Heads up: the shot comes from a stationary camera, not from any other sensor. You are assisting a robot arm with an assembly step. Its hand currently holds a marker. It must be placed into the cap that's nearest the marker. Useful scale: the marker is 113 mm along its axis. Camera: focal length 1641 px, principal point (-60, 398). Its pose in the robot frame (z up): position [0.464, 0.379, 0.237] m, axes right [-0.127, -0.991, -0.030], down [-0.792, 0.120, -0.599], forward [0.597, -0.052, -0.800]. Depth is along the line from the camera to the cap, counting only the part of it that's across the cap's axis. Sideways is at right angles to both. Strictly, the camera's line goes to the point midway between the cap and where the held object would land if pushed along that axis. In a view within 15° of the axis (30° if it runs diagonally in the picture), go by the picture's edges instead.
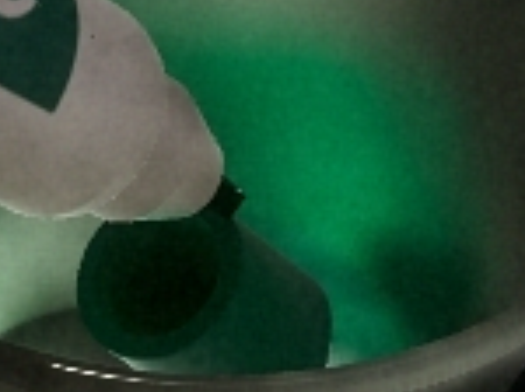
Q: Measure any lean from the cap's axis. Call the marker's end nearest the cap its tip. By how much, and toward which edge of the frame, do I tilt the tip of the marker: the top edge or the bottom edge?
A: 10° toward the bottom edge

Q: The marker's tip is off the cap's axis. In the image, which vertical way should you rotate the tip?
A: Down

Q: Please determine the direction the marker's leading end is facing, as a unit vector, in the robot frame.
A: [0.14, -0.69, -0.71]

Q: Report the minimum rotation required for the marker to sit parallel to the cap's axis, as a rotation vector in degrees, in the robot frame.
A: [11, 0, 2]

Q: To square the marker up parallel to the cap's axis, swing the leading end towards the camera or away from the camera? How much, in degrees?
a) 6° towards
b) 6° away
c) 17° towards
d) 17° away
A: b

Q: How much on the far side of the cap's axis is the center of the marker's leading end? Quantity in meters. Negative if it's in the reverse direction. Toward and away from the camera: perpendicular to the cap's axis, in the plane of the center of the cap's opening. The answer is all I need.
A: -0.0046

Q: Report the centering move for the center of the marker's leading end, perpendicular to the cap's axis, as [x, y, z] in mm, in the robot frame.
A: [0.7, 8.4, -5.4]

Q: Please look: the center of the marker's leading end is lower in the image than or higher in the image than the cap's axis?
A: higher
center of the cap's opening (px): (155, 271)
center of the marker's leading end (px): (228, 197)
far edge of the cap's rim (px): (114, 233)
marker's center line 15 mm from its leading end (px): (118, 137)
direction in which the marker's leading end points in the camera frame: [0.69, 0.23, 0.69]
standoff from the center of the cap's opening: 0.0061 m
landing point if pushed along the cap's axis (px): (257, 225)
